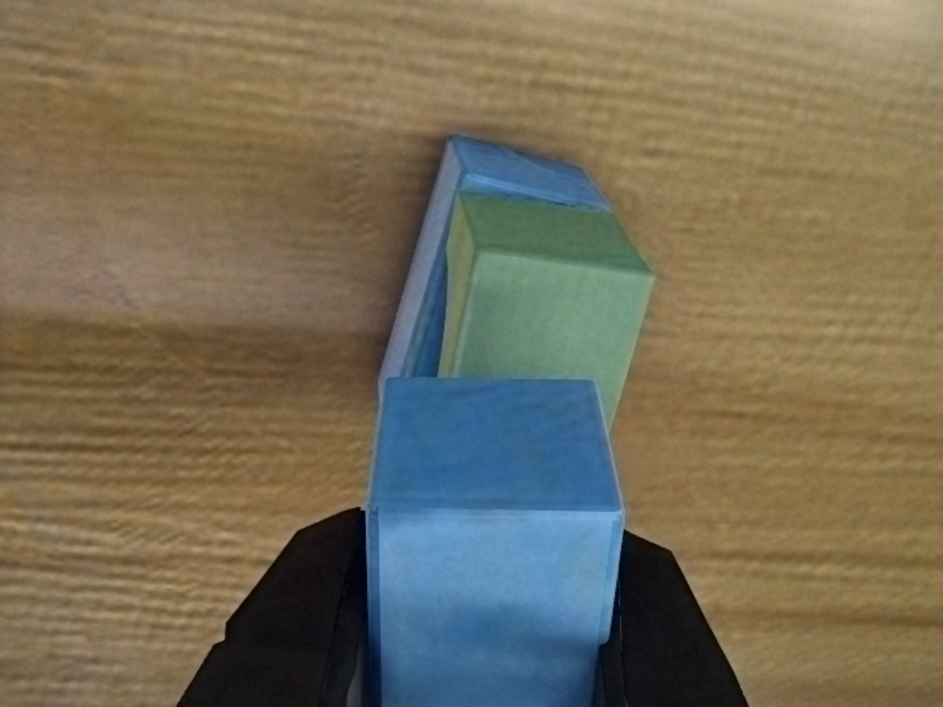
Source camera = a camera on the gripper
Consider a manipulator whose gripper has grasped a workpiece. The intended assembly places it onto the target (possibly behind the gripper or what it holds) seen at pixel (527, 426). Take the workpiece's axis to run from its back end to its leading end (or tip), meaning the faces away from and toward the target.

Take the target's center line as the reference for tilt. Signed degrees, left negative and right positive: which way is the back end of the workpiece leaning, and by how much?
-7°

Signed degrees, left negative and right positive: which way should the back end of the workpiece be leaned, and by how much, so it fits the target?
+7°

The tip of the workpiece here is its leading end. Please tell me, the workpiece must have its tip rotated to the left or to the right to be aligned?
To the left.

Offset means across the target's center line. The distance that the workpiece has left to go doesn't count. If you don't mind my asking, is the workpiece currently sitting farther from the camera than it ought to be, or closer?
farther

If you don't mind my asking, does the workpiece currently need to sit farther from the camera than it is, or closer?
closer

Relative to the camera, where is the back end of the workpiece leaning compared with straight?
Away from the camera

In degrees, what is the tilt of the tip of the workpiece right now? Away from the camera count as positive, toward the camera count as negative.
-2°

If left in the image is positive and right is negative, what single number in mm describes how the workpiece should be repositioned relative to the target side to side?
-10.7 mm

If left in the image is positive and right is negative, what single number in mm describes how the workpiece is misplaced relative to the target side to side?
+10.7 mm

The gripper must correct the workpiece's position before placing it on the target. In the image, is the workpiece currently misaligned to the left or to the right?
To the left

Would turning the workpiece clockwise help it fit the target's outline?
Yes.

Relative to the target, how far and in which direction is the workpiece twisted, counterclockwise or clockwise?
It's twisted 10° counterclockwise.

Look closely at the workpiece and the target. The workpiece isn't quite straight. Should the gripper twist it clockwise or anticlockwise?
clockwise
